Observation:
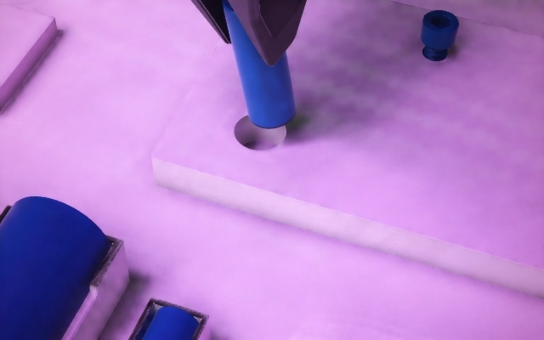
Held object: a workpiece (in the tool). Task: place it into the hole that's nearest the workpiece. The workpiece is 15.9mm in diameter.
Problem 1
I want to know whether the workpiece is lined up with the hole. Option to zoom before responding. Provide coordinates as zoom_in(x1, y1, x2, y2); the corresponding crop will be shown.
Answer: zoom_in(190, 50, 330, 190)
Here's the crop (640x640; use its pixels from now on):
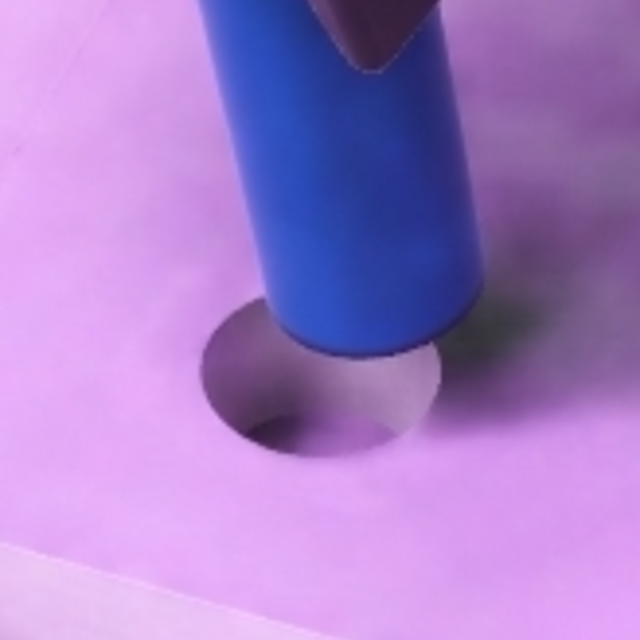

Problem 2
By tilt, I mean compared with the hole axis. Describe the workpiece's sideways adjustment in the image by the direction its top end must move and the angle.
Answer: Right, 9°

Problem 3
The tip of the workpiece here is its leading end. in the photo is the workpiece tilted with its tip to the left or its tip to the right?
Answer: right

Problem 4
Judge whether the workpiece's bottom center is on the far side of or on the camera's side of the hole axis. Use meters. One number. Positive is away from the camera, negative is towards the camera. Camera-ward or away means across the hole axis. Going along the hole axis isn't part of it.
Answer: -0.0002

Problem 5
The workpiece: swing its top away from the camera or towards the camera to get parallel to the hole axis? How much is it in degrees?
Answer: away, 1°
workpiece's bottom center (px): (376, 281)
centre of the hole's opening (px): (320, 369)
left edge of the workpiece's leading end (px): (266, 292)
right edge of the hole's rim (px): (439, 370)
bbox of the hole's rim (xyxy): [202, 285, 437, 454]
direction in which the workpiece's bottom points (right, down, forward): [0.14, 0.64, 0.75]

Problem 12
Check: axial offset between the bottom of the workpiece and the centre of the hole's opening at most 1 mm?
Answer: no
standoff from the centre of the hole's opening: 0.0093 m
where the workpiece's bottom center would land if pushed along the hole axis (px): (375, 371)
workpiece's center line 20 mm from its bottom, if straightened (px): (380, 75)
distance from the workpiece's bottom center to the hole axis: 0.0040 m
